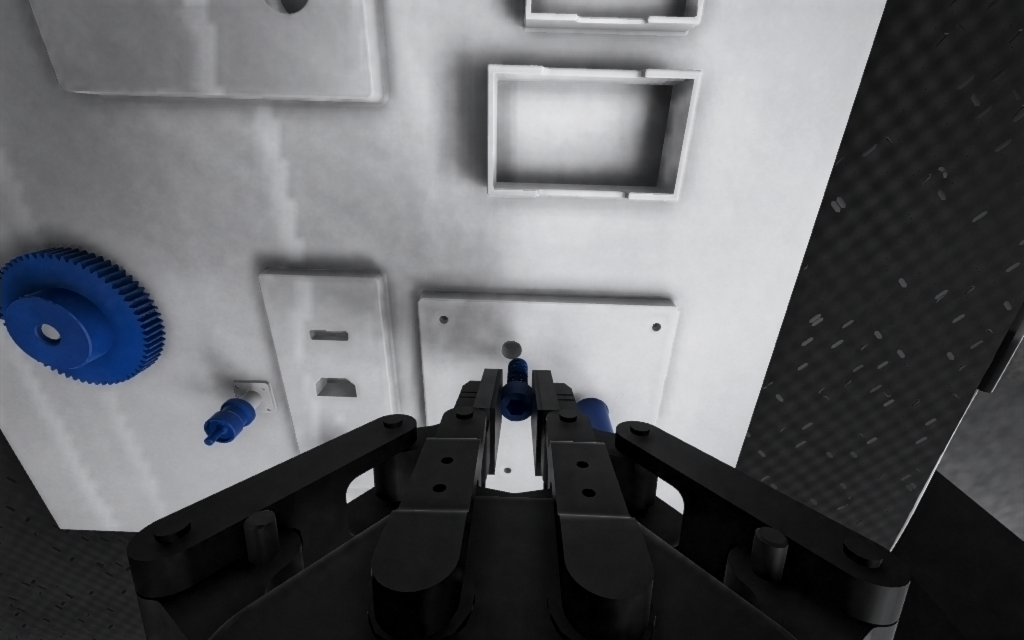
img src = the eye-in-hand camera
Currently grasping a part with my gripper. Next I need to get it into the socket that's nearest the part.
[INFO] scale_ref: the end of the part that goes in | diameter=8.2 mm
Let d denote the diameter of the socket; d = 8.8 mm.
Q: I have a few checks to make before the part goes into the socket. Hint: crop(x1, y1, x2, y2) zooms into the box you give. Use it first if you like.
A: crop(460, 330, 560, 430)
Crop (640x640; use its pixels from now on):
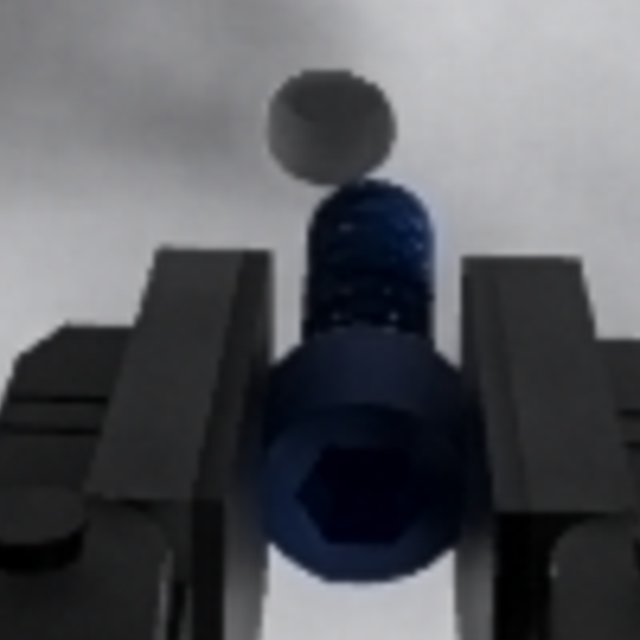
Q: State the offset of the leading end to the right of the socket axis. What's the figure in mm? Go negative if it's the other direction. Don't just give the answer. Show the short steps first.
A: Leading end at [370, 231], socket at [329, 129]
Gap along the axis ≈ 9.0 mm
Pushed straight in, it lands at [371, 164]
Its miss has a component of 43.8 px to the right
Scale that way ≈ 14.55 px/mm
Offset = 43.8 / 14.55 = 3.0 mm
Answer: 3.0
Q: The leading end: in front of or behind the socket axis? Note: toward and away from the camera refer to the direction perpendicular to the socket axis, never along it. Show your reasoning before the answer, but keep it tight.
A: Leading end at [370, 231], socket at [329, 129]
Gap along the axis ≈ 9.0 mm
Pushed straight in, it lands at [371, 164]
Its miss has a component of 33.9 px away from the viewer
Scale that way ≈ 12.78 px/mm
Offset = 33.9 / 12.78 = 2.7 mm
Answer: Behind
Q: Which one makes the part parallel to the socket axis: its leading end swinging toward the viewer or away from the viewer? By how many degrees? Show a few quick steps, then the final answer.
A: If it were straight, the part would be seen about 31° from end-on
It's seen about 32° from end-on
Its rear end leans 32 - 31 = 1° away from the viewer, so its leading end points toward the viewer
Answer: Away, 1 degree
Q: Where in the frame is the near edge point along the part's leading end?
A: [372, 176]
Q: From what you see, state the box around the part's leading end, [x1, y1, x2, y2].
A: [307, 176, 434, 285]
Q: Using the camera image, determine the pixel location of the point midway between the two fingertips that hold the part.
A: [363, 455]
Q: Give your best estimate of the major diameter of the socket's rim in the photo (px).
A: 129 px
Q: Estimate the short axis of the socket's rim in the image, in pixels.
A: 114 px
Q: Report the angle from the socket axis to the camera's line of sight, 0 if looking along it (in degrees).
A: 29 degrees
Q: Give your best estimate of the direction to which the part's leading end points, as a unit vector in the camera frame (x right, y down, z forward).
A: [0.03, -0.43, 0.90]
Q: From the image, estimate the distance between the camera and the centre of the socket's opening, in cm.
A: 18.3 cm
